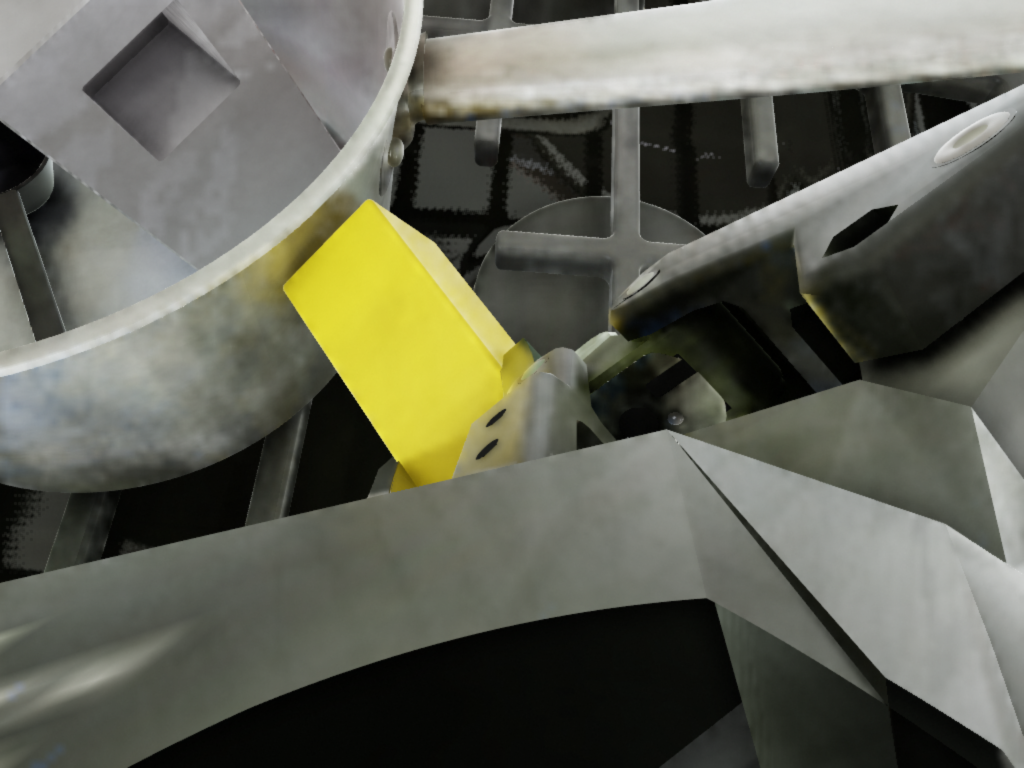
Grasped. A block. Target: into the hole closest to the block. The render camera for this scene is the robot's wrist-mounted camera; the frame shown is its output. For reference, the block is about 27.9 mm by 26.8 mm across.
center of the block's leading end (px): (361, 262)
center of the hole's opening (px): (167, 85)
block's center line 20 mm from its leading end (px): (407, 326)
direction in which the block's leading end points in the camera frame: [-0.56, -0.73, 0.40]
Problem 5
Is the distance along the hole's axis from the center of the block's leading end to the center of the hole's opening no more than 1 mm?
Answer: no
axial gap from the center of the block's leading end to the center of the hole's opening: 67 mm
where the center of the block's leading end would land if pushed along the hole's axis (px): (181, 102)
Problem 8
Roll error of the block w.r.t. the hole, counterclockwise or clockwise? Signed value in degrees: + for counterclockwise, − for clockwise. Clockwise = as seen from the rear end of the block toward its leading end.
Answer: +13.7
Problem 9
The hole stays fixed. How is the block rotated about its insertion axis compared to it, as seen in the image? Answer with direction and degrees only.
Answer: counterclockwise 13.7 degrees
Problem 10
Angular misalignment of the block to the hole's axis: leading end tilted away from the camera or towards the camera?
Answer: away
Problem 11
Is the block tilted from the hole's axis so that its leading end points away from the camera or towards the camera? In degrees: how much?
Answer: 5.9 degrees away
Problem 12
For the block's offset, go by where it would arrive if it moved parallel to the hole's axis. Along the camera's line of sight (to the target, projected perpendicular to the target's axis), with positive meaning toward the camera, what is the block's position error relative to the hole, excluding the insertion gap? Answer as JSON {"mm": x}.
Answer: {"mm": -6}
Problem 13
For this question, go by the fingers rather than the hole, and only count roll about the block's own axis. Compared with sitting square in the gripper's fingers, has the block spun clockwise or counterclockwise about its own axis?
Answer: counterclockwise
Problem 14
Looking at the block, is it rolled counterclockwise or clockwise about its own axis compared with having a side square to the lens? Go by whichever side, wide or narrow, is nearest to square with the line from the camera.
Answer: counterclockwise
